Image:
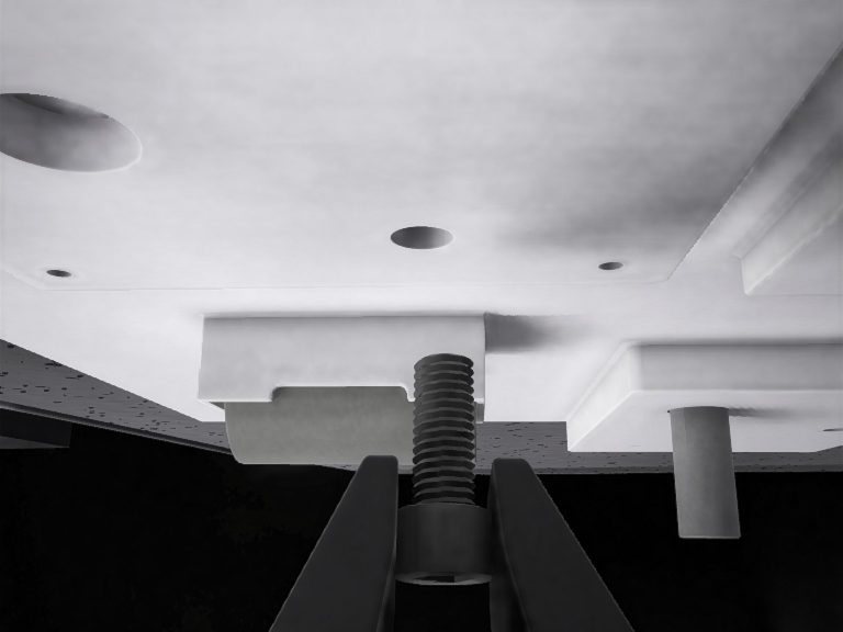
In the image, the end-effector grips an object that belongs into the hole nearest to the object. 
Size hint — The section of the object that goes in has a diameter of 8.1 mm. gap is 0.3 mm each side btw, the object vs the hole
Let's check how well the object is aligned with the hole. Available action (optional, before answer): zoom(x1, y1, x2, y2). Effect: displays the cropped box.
zoom(330, 140, 820, 630)
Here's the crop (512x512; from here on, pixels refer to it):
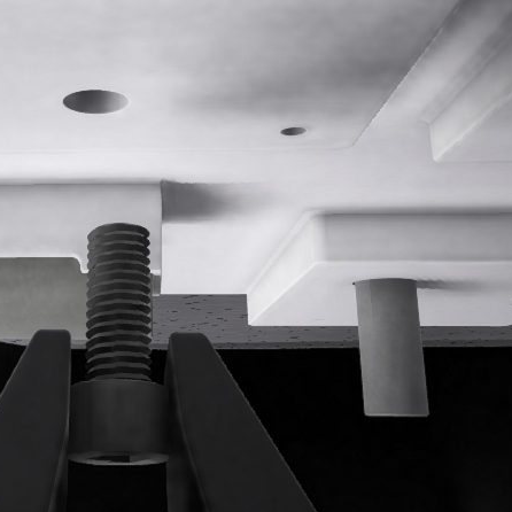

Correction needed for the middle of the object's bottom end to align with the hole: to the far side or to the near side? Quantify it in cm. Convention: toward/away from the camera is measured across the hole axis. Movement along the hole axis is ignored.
0.03 cm to the far side

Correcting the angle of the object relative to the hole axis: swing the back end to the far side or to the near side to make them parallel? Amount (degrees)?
10° to the far side

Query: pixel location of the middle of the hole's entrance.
[95, 103]

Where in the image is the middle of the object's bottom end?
[118, 233]

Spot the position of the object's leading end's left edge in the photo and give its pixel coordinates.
[87, 233]

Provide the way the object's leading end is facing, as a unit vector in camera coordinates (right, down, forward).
[0.01, -0.91, 0.42]

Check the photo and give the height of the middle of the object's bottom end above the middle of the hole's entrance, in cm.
1.84

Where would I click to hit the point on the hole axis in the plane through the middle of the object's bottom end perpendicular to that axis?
[94, 234]

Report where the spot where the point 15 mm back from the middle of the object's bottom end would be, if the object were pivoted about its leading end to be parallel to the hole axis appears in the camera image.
[118, 350]

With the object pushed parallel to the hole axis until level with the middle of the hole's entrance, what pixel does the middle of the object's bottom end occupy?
[118, 102]
